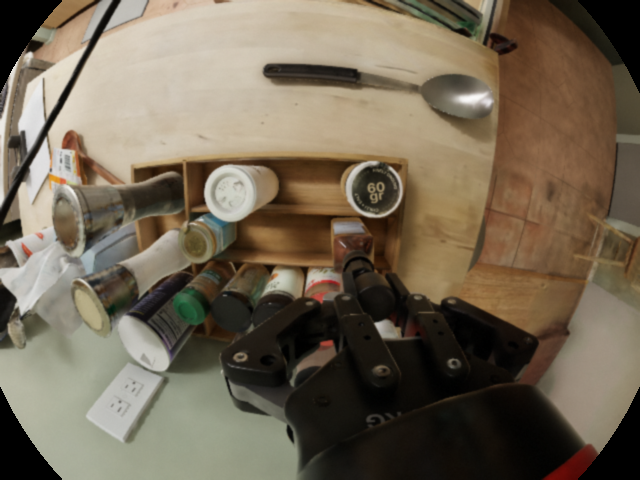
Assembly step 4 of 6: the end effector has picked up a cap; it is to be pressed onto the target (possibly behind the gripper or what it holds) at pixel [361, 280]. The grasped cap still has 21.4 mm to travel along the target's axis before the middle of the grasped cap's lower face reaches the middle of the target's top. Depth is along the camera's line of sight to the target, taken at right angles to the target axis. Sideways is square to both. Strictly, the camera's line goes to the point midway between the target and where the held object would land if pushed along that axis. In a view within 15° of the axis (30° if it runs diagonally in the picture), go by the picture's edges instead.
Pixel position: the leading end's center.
(369, 289)

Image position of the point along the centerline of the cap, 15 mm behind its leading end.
(373, 300)

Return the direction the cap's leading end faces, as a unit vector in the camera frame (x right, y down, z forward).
[0.02, -0.27, 0.96]

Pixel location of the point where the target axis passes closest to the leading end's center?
(365, 294)

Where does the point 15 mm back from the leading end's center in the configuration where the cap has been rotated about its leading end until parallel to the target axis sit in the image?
(373, 301)

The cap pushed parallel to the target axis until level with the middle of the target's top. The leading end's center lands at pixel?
(364, 276)

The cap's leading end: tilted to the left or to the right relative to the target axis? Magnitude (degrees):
0.4° left

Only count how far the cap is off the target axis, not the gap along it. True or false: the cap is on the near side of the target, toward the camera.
True
